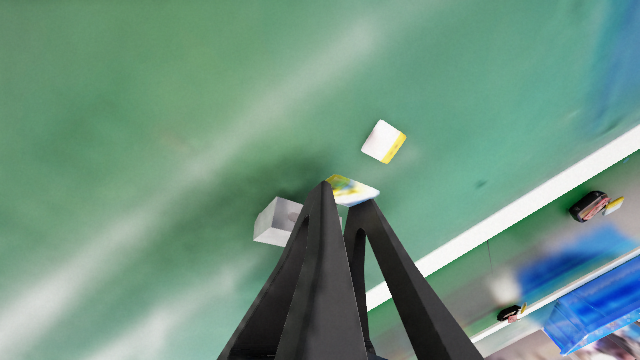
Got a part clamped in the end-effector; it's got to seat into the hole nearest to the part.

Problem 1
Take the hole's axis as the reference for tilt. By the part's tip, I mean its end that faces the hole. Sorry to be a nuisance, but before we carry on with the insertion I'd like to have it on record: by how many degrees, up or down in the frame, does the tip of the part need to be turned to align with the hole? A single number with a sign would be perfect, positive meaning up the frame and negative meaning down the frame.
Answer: -3°
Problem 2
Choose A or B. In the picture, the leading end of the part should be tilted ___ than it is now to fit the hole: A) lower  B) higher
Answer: A
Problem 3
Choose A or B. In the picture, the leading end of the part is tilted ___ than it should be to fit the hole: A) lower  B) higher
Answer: B
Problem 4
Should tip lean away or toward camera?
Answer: toward
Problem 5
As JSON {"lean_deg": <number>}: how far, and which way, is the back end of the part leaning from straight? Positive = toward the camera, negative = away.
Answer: {"lean_deg": 5}
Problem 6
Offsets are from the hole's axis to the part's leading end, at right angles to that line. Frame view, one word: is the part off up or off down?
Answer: up
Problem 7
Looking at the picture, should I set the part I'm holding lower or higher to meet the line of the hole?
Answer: lower
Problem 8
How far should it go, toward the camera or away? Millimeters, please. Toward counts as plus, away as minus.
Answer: +4.6 mm
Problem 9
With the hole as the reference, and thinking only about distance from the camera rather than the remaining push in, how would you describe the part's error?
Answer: Further from the camera than the target
